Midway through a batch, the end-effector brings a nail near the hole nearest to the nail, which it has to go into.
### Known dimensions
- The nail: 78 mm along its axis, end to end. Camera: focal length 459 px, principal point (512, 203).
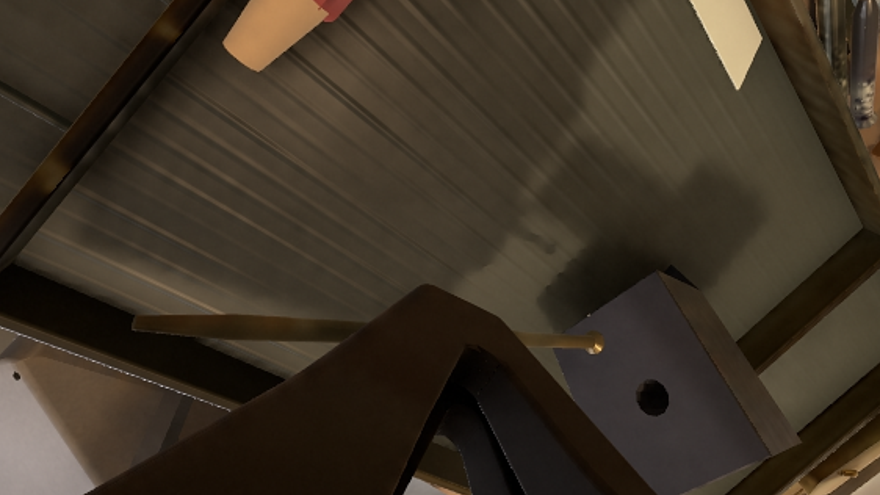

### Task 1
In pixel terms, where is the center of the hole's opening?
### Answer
(652, 397)
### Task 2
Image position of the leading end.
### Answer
(595, 342)
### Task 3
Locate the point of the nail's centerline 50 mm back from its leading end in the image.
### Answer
(400, 334)
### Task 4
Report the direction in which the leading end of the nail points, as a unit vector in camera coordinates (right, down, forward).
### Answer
[0.64, 0.24, 0.73]
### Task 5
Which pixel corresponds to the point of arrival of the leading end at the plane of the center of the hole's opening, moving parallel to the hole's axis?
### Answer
(617, 345)
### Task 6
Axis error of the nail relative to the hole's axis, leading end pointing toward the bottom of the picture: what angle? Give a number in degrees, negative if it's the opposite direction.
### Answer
-3
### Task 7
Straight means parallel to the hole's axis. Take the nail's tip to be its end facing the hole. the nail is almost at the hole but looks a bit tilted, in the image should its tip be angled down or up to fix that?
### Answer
its tip should be angled down.
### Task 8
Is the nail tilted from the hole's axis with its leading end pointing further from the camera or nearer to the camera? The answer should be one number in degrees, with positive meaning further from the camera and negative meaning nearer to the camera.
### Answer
-1
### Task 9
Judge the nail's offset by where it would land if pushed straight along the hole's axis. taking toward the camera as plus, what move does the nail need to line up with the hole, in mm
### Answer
+7.8 mm
